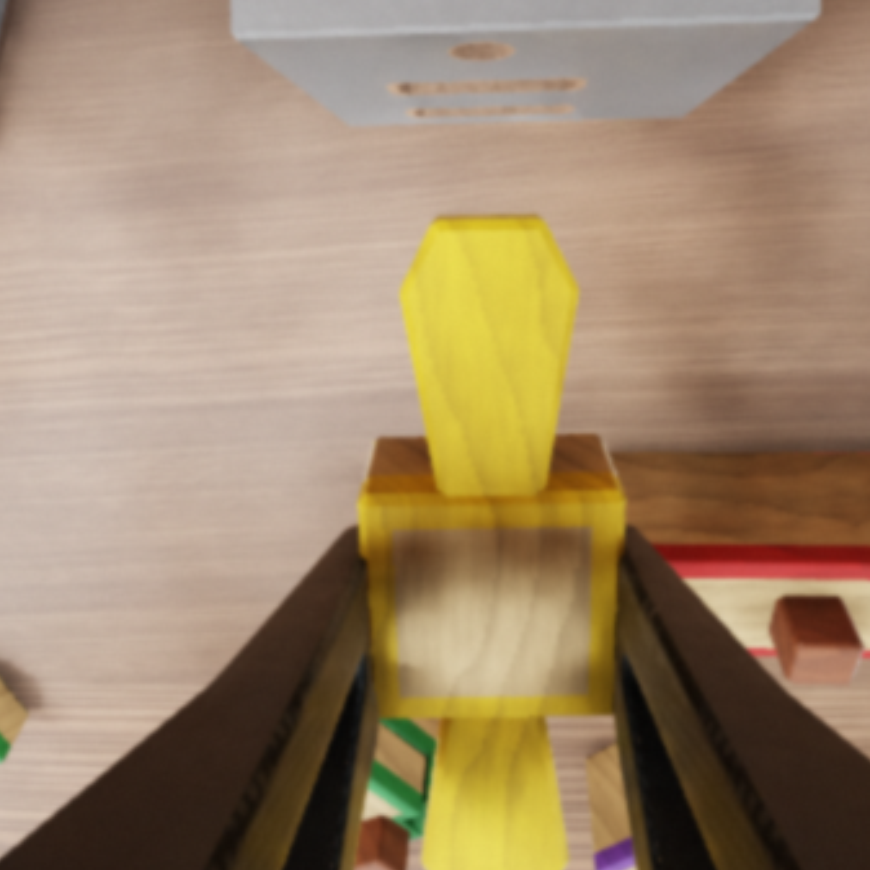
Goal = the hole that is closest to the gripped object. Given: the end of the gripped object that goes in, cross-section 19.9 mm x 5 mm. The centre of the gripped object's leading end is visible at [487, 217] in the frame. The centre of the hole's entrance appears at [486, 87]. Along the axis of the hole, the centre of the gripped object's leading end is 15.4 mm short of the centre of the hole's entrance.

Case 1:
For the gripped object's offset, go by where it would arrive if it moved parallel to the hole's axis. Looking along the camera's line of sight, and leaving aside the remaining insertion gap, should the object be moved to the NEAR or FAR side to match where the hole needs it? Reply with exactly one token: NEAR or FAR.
FAR
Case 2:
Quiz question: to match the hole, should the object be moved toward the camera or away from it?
Away from it
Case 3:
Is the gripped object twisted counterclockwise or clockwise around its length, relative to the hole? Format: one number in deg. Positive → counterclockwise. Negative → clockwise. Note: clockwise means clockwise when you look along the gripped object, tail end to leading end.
-3.4
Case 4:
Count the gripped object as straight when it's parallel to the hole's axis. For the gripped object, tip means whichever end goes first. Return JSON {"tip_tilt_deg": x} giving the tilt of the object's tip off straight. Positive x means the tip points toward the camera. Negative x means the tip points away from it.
{"tip_tilt_deg": 12.6}
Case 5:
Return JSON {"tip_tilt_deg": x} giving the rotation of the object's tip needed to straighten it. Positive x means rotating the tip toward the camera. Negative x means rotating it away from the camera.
{"tip_tilt_deg": -12.6}
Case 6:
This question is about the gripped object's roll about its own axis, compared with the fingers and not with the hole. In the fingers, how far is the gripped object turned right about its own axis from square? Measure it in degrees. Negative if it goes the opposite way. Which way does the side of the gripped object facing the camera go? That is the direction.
1.6
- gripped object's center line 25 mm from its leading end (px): [490, 426]
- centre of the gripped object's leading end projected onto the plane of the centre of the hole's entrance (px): [485, 77]
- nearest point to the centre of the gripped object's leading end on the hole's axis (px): [488, 218]
